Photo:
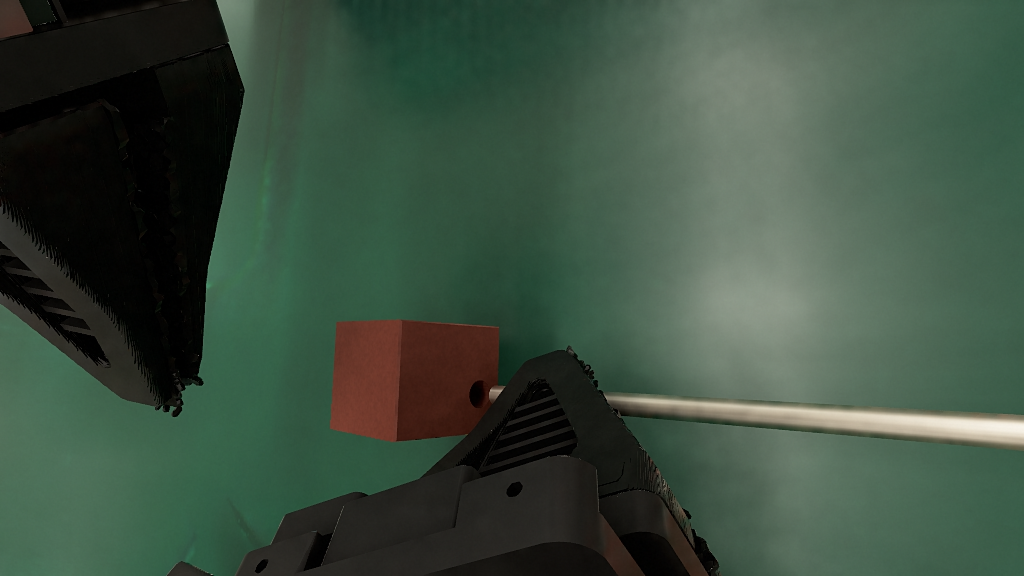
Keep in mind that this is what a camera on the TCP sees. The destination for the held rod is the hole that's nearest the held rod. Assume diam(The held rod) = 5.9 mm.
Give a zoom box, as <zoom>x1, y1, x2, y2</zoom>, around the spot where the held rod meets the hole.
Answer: <zoom>450, 340, 550, 440</zoom>
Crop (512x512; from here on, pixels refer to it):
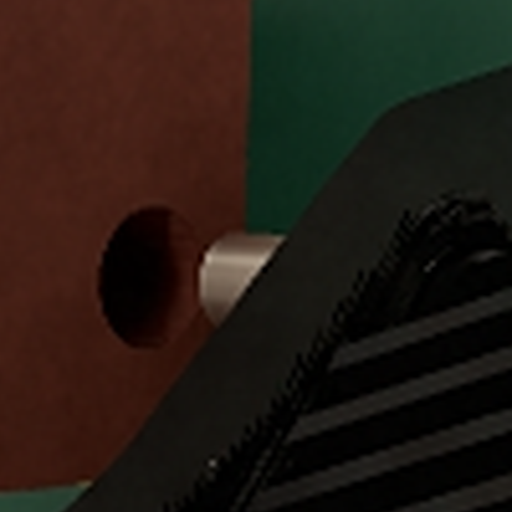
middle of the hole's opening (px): x=152, y=277
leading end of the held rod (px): x=226, y=281
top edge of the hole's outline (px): x=159, y=205
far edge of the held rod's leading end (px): x=260, y=285
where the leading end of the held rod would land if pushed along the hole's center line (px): x=172, y=276

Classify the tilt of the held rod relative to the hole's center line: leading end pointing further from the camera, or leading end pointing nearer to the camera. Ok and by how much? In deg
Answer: 1 degree nearer

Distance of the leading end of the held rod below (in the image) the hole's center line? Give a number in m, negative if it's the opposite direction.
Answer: -0.0002

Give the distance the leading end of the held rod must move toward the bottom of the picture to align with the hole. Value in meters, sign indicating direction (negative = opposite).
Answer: 0.0002

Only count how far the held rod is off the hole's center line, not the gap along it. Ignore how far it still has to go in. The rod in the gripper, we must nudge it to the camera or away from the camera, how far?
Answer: To the camera, 1.7 mm.

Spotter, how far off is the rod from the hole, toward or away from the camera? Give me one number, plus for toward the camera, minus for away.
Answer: -1.7 mm
